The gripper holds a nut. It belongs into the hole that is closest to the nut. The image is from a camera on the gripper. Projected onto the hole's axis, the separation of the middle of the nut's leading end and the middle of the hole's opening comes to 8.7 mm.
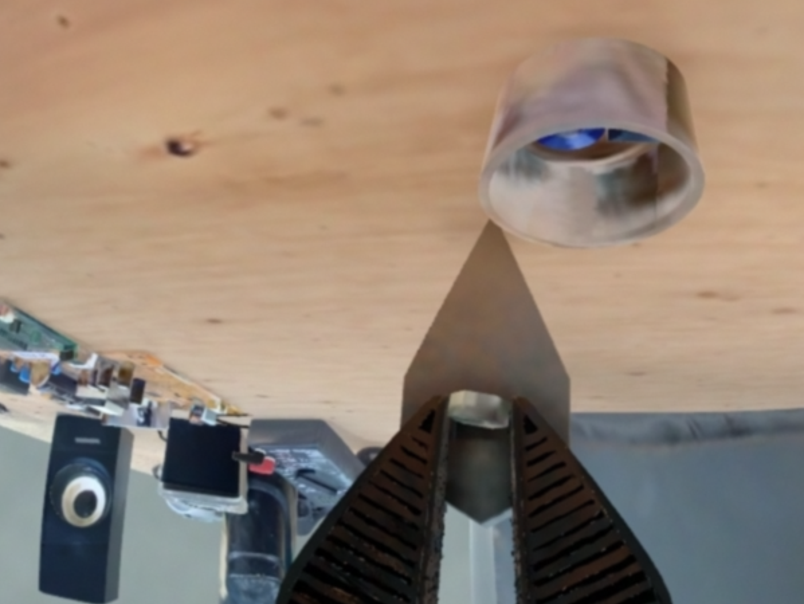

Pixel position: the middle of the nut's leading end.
x=479, y=414
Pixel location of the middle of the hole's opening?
x=484, y=425
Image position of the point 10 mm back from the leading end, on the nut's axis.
x=478, y=406
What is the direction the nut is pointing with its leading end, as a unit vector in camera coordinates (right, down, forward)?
[-0.03, 0.29, 0.96]
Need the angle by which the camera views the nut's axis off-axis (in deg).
10°
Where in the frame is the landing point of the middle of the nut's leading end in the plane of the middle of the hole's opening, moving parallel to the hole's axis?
x=482, y=423
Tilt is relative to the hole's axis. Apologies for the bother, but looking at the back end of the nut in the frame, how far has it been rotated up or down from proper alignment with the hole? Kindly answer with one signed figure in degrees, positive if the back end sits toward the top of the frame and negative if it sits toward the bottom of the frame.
-3°
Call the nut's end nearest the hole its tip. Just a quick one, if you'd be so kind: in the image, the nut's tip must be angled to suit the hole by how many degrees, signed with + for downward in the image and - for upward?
+3°
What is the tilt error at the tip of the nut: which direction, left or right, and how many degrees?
Left, 4°
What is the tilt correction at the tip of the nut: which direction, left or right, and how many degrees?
Right, 4°
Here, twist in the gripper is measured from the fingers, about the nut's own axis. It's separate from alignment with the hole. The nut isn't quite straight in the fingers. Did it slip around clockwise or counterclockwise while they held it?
It slipped around clockwise, 9 degrees.
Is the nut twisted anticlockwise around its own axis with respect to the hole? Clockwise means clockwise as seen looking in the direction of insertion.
no
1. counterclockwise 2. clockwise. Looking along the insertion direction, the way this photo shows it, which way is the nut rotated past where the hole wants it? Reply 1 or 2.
2
